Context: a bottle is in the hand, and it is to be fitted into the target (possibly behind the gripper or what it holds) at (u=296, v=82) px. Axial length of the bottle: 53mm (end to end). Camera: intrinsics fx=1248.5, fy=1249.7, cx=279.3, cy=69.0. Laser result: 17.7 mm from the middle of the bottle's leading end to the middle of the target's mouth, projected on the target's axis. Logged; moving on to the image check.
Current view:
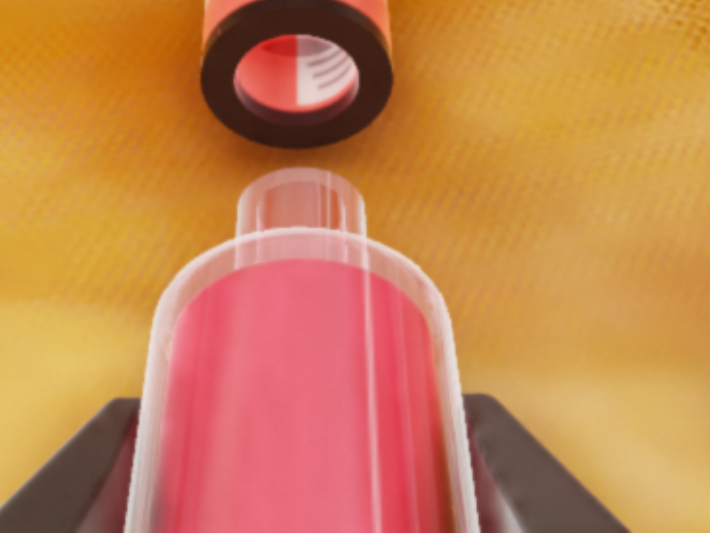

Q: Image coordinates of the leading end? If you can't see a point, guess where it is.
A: (301, 210)
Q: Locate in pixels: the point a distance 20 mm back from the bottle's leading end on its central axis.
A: (301, 377)
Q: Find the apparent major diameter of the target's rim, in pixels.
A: 125
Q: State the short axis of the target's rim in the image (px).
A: 91
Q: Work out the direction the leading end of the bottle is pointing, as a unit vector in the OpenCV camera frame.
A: [0.01, -0.67, 0.74]
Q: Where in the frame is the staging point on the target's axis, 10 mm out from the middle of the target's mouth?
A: (297, 146)
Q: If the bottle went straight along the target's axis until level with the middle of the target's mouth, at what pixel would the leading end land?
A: (300, 92)
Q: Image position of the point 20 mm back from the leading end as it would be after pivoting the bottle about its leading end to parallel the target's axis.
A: (302, 378)
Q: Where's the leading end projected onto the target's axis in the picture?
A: (297, 200)
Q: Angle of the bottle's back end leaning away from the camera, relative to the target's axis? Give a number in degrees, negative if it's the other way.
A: -0.2
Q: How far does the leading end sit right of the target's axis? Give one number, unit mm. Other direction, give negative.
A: 0.4
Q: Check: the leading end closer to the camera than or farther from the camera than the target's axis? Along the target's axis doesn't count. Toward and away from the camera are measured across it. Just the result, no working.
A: Farther
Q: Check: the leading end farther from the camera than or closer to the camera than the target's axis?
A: Farther
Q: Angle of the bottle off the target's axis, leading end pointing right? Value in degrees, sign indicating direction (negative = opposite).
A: 0.2
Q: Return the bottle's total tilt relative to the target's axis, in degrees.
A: 0.3
